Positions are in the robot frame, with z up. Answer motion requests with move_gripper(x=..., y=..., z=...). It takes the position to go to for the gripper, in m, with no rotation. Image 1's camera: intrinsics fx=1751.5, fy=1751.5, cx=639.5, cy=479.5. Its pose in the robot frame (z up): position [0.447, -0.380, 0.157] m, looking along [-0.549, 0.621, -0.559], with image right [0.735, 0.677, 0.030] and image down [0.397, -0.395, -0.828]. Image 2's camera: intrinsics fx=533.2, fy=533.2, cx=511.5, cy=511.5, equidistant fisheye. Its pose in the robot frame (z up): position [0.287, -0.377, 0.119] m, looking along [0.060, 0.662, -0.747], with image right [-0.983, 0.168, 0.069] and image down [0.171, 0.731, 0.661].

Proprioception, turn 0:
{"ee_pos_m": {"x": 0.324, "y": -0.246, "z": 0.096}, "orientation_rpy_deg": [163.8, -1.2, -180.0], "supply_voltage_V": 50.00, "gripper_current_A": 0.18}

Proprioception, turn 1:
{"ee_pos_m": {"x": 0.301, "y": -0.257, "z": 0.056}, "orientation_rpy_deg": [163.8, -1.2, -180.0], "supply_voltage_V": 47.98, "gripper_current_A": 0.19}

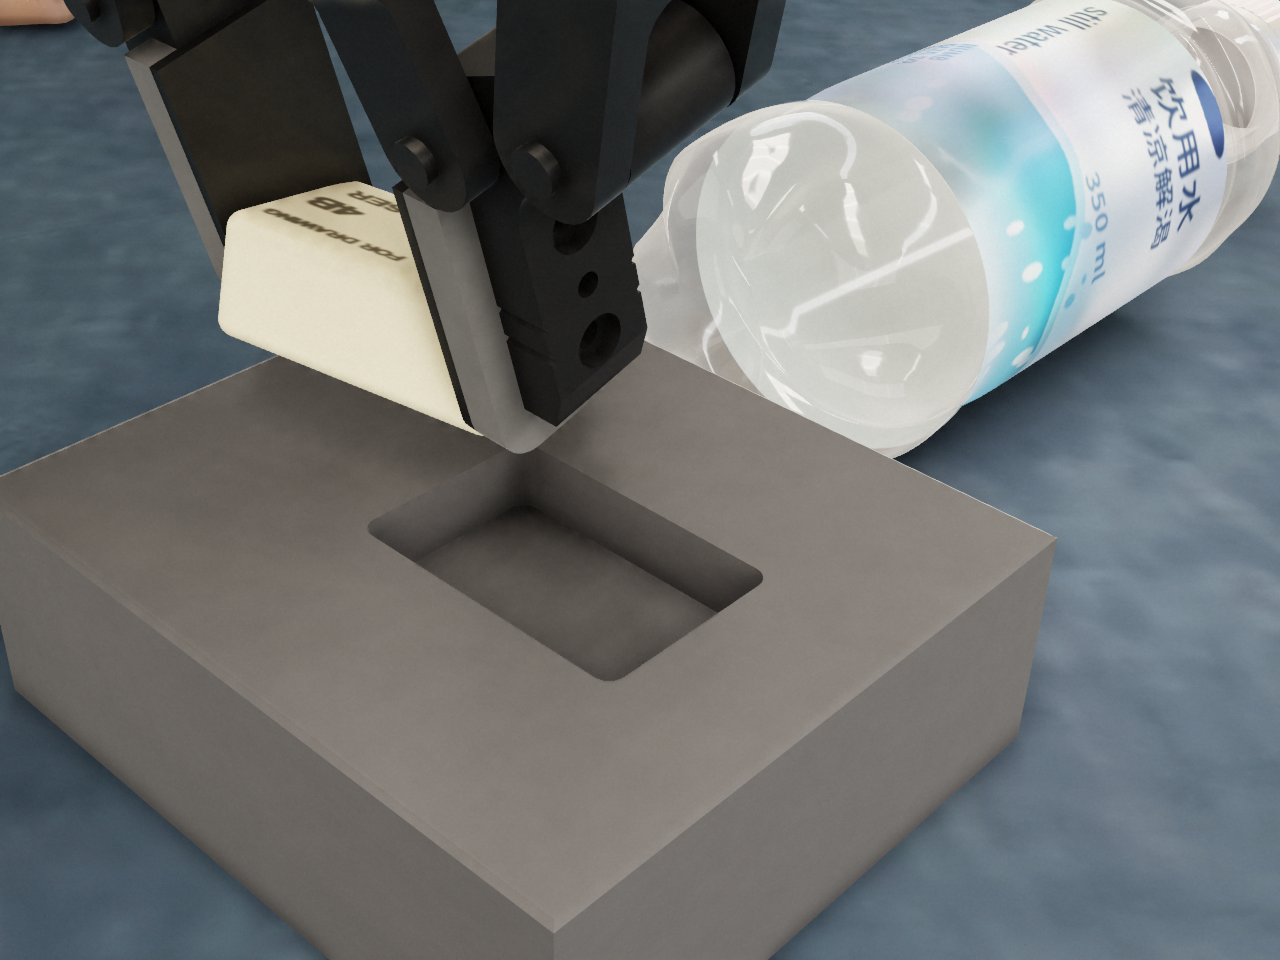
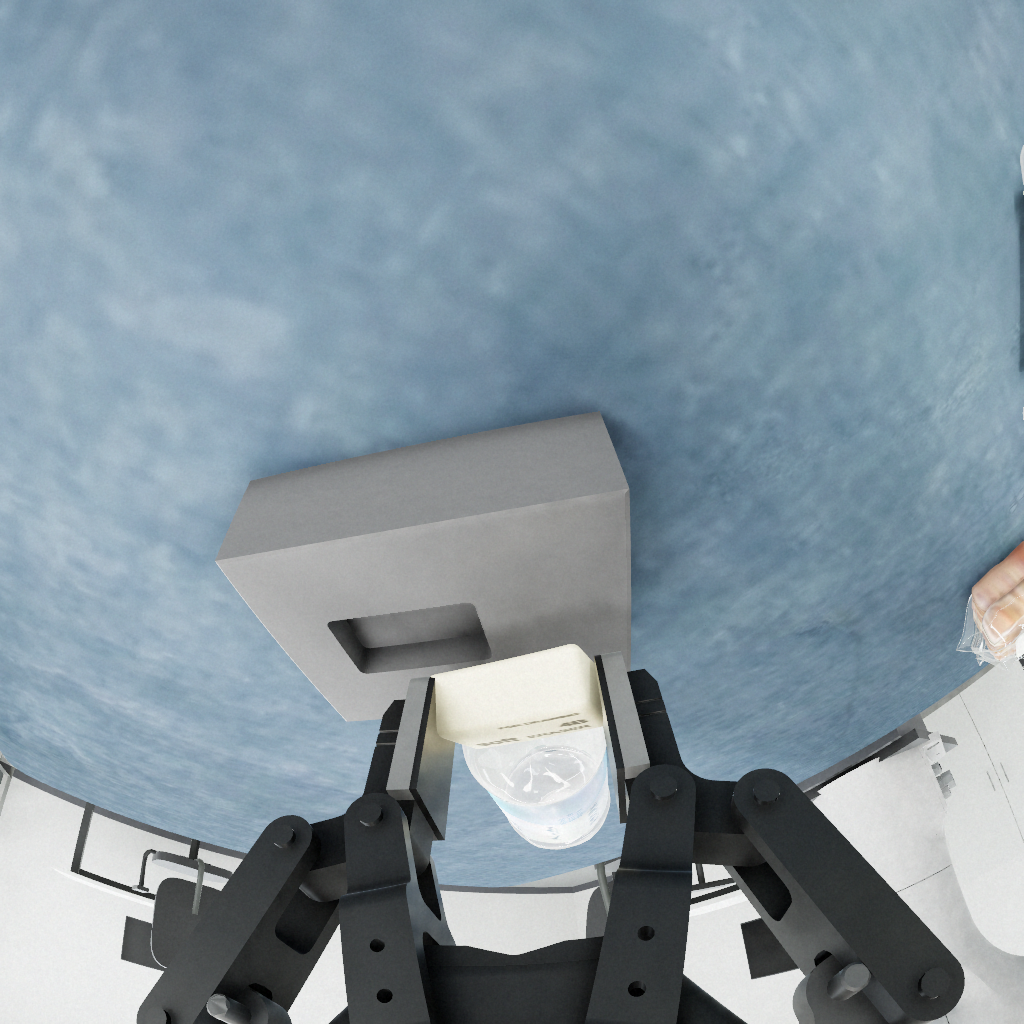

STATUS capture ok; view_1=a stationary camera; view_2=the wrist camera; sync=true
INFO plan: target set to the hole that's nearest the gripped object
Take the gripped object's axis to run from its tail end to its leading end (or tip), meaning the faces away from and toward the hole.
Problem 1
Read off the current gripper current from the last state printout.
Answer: 0.19 A

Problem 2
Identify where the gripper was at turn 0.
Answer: {"x": 0.324, "y": -0.246, "z": 0.096}

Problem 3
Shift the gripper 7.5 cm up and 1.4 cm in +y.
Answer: move_gripper(x=0.301, y=-0.243, z=0.131)
